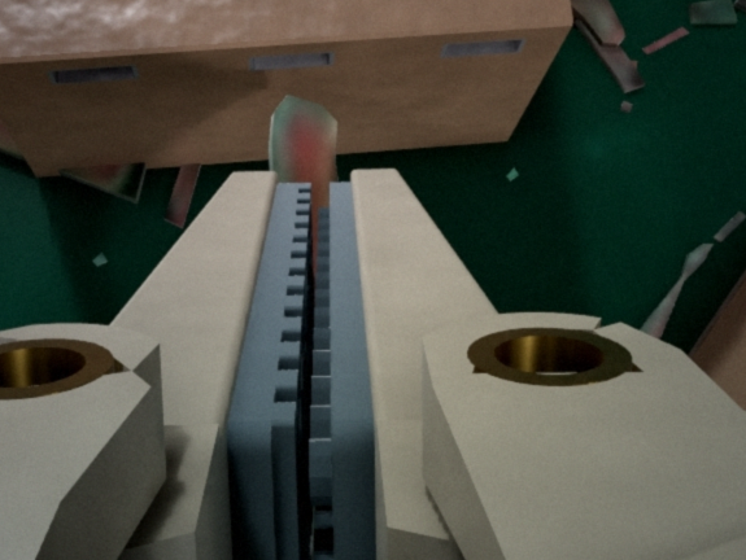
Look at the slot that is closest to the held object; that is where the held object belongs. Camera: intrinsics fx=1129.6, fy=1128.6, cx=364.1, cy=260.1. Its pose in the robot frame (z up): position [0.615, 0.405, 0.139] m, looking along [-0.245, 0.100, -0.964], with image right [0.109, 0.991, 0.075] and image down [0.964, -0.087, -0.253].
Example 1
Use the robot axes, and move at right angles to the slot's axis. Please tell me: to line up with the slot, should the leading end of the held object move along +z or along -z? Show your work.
Move right ≈ -0.3 mm, along [0.00, 1.00, 0.06]
Move to the far side ≈ 2.7 mm, along [0.00, 0.06, -1.00]
z: -0.3 × 0.06 + 2.7 × -1.0 = -2.7 mm
So: -z
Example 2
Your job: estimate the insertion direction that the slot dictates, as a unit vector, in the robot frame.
[-1.00, 0.00, 0.00]
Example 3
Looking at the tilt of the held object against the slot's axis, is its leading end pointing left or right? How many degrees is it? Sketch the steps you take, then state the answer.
Leading end at (298, 98)
10 mm back along its center line: (305, 192)
If it were straight, that would be at (307, 192)
The difference has a component of 2.1 px left
At about 10.14 px/mm, that's 2.1 / 10.14 = 0.2 mm
Its tail end leans asin(0.2 / 10) = 1° that way, so its leading end points right
So: 1° right
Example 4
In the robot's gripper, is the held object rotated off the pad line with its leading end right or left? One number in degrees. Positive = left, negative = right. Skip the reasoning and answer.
3
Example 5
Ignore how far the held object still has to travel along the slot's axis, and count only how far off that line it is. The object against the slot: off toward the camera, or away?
toward the camera
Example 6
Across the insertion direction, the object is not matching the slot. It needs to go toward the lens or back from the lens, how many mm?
Back from the lens, 2.7 mm.
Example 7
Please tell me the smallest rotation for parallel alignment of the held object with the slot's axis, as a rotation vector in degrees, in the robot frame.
[0, -1, 1]
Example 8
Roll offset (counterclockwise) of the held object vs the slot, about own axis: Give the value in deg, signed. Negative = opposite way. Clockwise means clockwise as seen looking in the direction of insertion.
-9
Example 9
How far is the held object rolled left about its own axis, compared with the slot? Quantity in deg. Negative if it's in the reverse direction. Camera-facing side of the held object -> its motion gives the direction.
-9
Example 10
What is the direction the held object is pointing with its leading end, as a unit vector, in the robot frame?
[-1.00, 0.02, 0.01]
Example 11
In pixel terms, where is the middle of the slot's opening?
(291, 61)
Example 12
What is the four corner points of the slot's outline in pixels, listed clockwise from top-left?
(253, 57), (330, 52), (328, 64), (253, 70)
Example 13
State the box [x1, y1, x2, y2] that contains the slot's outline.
[253, 52, 330, 70]
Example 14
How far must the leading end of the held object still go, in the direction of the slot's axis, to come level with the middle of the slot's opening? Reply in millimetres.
5.3 mm
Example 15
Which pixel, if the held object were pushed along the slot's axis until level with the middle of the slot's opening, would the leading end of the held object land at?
(293, 50)
